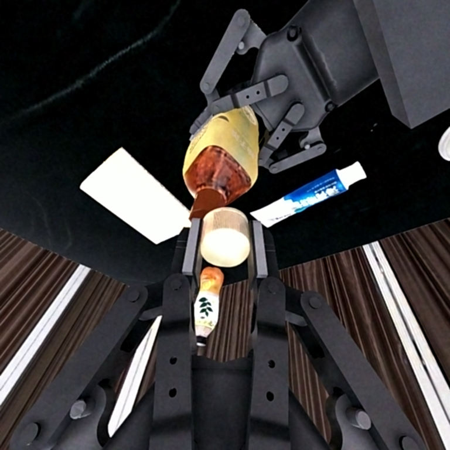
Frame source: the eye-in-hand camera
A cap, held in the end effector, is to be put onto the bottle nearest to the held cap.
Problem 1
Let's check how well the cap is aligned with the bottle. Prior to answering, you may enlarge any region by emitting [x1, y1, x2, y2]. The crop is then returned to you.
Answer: [160, 130, 310, 280]
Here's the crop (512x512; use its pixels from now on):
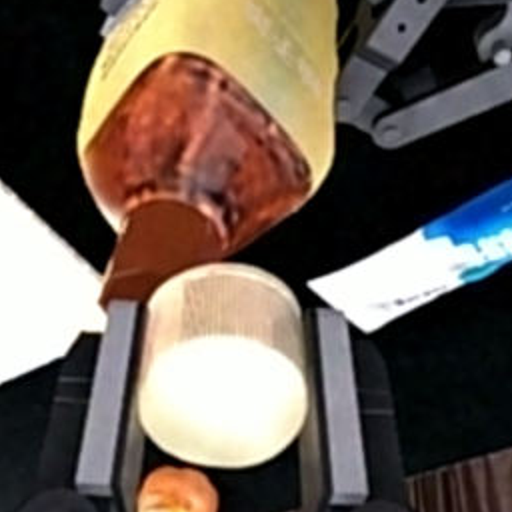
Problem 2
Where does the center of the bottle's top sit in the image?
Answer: (153, 308)
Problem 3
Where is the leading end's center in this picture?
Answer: (223, 326)
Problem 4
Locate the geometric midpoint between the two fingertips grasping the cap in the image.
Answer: (224, 361)
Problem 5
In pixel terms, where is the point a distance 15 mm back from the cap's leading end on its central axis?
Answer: (222, 371)
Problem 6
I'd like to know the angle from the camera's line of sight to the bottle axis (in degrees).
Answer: 48
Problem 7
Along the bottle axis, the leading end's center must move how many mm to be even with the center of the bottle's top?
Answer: 5 mm
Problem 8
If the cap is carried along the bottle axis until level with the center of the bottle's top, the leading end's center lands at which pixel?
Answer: (226, 309)
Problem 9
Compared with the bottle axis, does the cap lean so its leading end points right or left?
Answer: Left
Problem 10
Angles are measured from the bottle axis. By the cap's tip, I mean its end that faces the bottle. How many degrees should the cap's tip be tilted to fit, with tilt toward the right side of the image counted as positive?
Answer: 3°
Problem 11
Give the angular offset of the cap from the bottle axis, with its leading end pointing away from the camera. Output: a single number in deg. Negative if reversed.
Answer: 15
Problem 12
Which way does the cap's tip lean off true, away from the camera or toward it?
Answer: Away
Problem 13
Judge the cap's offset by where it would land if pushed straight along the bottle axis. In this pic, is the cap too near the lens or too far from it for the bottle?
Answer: Too near
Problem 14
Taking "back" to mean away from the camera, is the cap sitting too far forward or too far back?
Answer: too far forward
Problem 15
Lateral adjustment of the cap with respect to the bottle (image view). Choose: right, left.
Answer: Left
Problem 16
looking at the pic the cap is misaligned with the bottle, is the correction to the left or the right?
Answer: to the left
